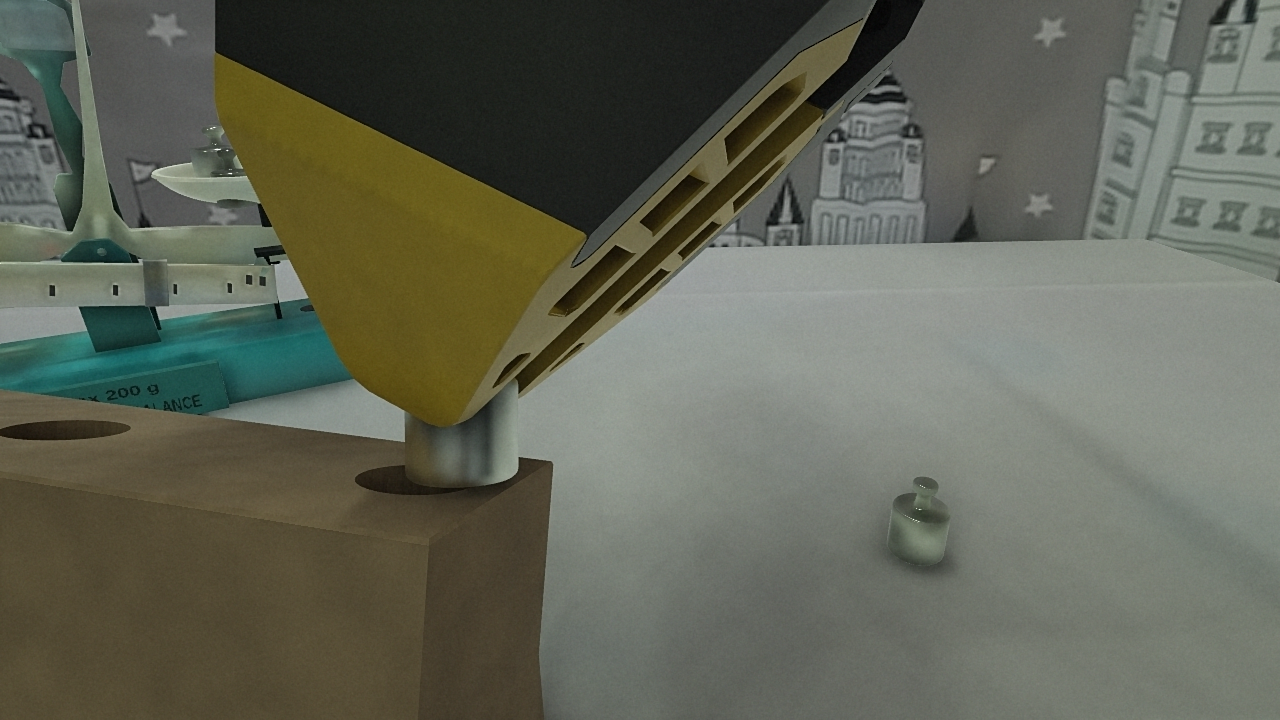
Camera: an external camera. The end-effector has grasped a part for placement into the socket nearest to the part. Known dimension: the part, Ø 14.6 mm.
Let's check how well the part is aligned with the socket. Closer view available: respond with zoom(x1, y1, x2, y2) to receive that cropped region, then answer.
zoom(300, 290, 620, 610)
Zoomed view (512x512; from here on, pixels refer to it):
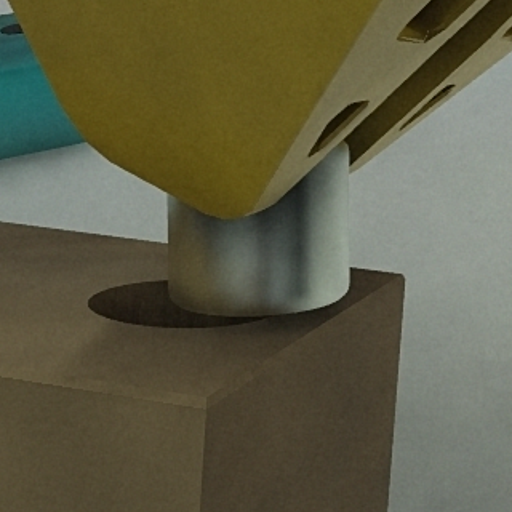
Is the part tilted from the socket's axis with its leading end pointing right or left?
Right
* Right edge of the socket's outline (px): (282, 303)
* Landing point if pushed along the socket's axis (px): (260, 304)
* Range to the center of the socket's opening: 10.0 cm
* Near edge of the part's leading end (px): (262, 318)
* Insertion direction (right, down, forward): [-0.09, 0.99, 0.08]
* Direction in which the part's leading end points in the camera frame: [-0.01, 1.00, 0.08]
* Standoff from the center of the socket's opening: 1 mm
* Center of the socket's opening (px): (187, 302)
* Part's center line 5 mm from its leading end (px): (260, 237)
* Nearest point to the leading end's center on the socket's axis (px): (188, 293)
